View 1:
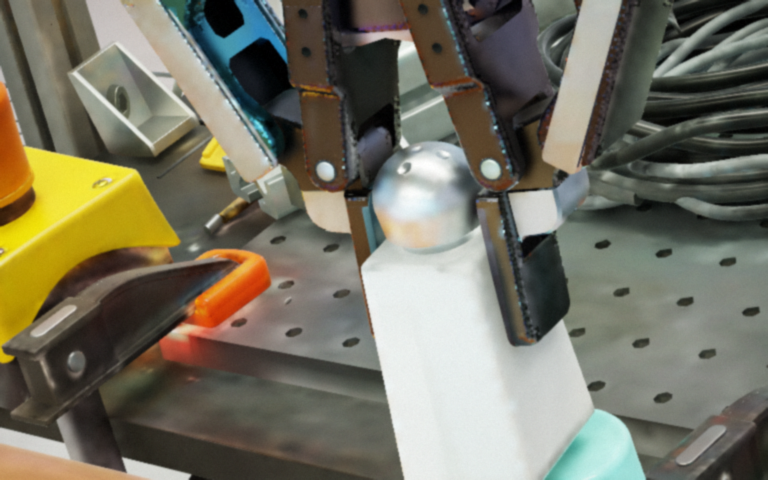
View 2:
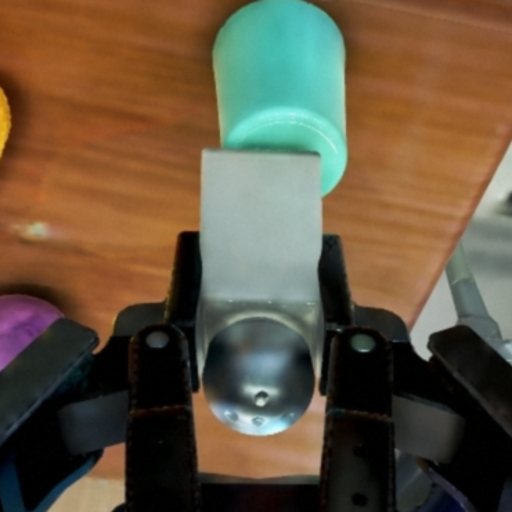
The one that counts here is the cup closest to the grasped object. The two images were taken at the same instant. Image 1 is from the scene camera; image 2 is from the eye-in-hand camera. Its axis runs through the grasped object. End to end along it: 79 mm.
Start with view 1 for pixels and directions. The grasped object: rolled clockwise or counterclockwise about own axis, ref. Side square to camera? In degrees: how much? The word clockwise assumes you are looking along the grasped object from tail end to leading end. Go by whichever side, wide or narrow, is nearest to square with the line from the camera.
clockwise, 35 degrees
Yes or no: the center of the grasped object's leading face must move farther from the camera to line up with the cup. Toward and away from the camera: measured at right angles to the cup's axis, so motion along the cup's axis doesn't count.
yes
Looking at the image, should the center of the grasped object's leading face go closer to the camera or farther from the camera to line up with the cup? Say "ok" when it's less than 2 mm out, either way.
farther
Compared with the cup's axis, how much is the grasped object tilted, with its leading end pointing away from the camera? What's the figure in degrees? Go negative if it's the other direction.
-1
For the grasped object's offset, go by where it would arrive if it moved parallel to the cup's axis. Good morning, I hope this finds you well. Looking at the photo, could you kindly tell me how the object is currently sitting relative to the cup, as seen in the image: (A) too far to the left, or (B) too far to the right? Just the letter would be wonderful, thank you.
A
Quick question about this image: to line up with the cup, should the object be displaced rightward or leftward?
It should be displaced rightward.
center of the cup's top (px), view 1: (549, 448)
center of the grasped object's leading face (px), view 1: (501, 448)
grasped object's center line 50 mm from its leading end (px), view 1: (449, 263)
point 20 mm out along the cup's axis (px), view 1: (529, 376)
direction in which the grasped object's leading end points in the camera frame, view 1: [0.25, 0.87, 0.43]
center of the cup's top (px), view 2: (284, 163)
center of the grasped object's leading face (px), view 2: (259, 194)
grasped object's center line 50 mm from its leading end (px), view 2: (258, 319)
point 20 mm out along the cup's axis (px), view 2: (286, 205)
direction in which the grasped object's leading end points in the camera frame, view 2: [0.03, -0.57, 0.82]
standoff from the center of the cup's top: 5.1 mm
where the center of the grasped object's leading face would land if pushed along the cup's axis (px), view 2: (259, 184)
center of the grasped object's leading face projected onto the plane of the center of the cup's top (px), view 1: (506, 466)
